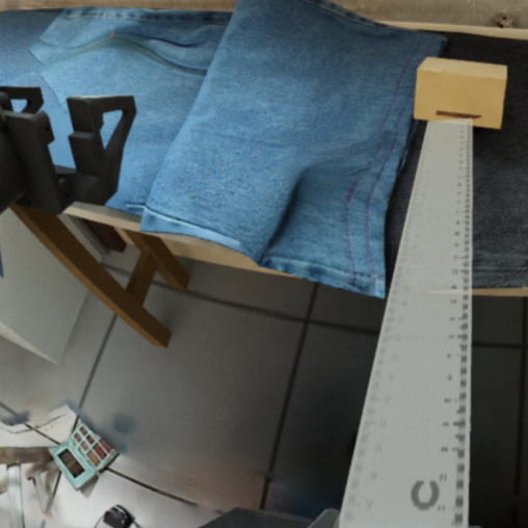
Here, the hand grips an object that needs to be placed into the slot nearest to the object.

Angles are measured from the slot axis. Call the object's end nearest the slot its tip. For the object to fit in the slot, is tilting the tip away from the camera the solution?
Yes
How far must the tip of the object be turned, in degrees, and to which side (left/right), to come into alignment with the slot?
5 degrees, right
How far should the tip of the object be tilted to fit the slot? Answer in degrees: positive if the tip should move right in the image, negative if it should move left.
+5°
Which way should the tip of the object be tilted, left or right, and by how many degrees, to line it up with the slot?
Right, 5 degrees
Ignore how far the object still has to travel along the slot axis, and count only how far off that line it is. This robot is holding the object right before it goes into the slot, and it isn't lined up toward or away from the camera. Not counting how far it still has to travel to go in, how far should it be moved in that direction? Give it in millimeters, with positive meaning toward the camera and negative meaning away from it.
+5 mm
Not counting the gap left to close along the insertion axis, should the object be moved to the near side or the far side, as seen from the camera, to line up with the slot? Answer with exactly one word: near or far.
near
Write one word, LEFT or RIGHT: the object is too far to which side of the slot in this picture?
LEFT
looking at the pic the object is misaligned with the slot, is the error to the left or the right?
to the left
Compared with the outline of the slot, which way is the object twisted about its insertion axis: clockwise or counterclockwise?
It's twisted counterclockwise.
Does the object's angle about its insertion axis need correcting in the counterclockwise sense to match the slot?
No.
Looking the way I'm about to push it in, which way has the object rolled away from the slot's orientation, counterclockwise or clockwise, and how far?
Counterclockwise, 10°.
